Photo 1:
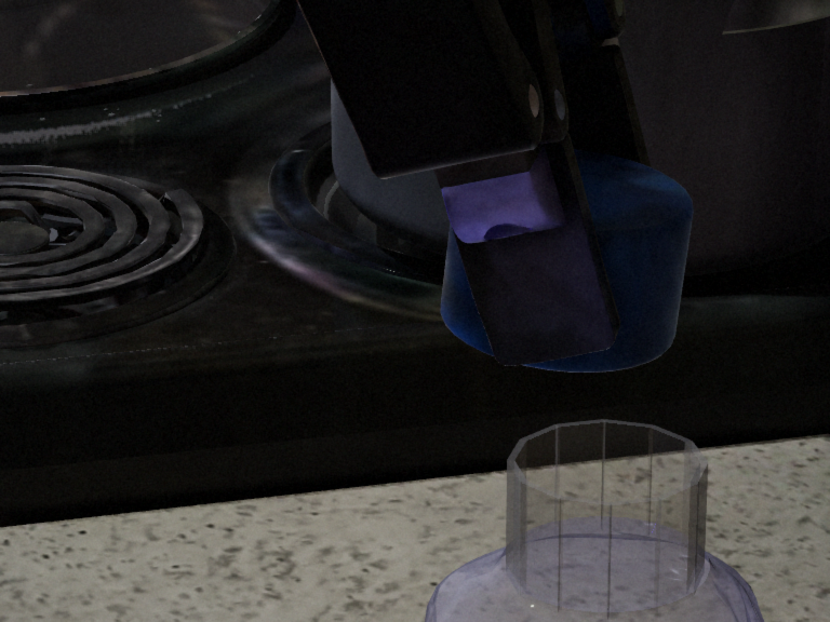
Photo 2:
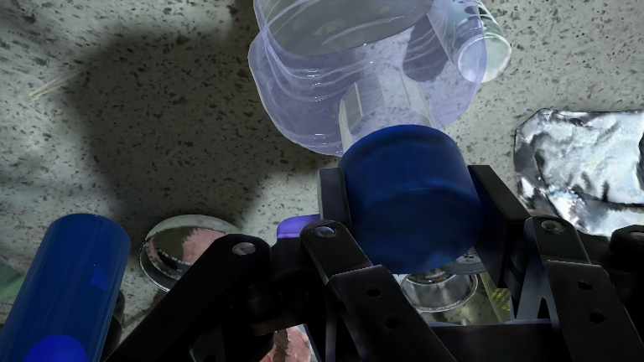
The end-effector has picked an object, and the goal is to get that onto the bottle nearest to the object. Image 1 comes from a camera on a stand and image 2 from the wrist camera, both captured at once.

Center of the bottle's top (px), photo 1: (607, 461)
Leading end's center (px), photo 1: (556, 327)
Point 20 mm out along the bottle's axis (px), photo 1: (609, 360)
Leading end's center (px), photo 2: (397, 171)
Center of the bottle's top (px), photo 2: (390, 144)
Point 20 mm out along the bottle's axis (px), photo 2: (399, 178)
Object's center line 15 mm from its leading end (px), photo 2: (406, 206)
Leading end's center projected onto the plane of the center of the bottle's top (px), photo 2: (385, 123)
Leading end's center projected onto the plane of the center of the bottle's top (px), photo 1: (554, 462)
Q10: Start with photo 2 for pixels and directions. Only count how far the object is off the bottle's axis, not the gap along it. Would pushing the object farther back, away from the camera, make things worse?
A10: No
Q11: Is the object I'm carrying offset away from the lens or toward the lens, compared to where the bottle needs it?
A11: It's offset toward the lens.
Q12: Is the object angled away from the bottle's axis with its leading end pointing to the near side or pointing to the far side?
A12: Near side
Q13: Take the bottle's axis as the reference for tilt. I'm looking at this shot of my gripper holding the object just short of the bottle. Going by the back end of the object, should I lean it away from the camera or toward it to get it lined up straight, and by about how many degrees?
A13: Toward the camera, 6°
